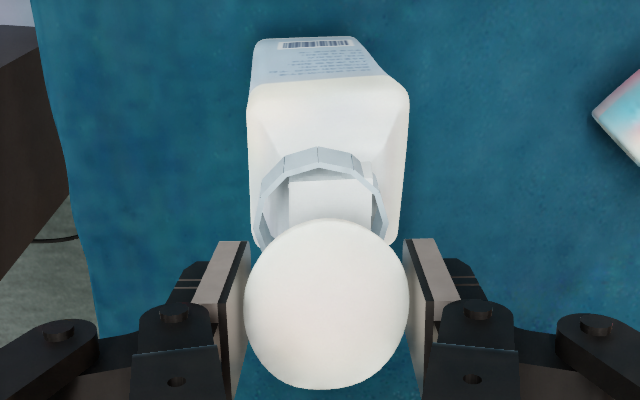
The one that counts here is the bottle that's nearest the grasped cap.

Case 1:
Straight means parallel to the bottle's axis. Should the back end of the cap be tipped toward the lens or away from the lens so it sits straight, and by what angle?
Away from the lens, 22°
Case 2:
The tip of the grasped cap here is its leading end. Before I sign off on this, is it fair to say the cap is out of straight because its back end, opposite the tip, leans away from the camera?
No
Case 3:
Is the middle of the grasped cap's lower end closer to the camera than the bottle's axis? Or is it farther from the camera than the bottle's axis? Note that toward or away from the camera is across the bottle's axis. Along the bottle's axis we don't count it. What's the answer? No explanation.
farther
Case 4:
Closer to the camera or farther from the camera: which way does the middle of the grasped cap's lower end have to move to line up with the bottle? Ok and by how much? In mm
13.6 mm closer
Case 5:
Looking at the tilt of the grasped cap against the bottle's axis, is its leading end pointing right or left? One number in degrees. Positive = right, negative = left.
0
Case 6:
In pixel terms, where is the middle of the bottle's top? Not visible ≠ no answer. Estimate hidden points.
(321, 224)
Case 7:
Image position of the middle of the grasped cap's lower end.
(325, 298)
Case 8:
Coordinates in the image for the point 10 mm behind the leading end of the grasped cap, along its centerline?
(326, 306)
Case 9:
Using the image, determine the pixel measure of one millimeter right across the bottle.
4.2
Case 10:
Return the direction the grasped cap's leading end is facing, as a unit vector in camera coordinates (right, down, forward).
[0.00, -0.03, 1.00]
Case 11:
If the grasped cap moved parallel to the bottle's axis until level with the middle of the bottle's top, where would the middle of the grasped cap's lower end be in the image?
(324, 275)
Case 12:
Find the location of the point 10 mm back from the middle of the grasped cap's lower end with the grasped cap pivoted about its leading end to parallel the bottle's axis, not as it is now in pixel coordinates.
(327, 322)
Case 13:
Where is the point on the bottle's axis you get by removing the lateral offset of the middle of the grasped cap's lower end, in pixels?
(323, 245)
